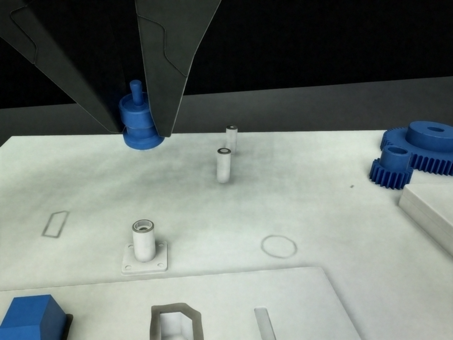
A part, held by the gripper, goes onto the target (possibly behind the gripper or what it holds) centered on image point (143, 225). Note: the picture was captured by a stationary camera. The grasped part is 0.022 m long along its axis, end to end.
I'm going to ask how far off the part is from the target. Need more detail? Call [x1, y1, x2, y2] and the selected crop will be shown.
[30, 0, 290, 260]
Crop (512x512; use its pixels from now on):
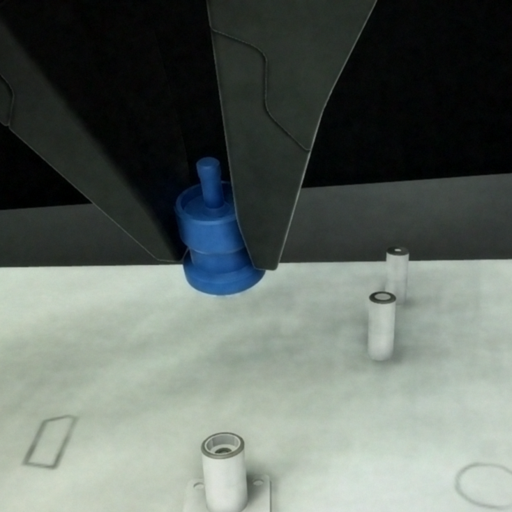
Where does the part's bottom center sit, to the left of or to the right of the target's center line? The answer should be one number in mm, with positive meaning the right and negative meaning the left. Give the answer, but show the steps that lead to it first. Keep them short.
Bottom at (226, 271), target at (222, 443)
Gap along the axis ≈ 34.4 mm
Pushed straight on, it lands at (237, 427)
Its miss has a component of 15.7 px to the right
Scale that way ≈ 5.1 px/mm
Offset = 15.7 / 5.1 = 3.1 mm
=> 3.1
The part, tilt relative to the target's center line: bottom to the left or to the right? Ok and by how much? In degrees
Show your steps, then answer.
Bottom at (226, 271)
20 mm back along its center line: (209, 174)
If it were straight, that would be at (218, 161)
The difference has a component of 10.1 px to the left
At about 6.19 px/mm, that's 10.1 / 6.19 = 1.6 mm
Its upper end leans asin(1.6 / 20) = 5° that way, so its bottom points to the right
=> Right, 5 deg
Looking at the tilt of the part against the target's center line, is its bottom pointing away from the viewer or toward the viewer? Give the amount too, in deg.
Away, 15 deg
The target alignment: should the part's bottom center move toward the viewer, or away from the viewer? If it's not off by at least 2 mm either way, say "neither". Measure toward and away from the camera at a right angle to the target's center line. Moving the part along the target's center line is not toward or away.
Toward
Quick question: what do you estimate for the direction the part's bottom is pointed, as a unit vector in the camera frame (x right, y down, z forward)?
[-0.02, 0.73, 0.68]
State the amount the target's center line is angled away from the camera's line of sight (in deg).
54 deg
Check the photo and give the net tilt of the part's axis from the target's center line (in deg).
16 deg
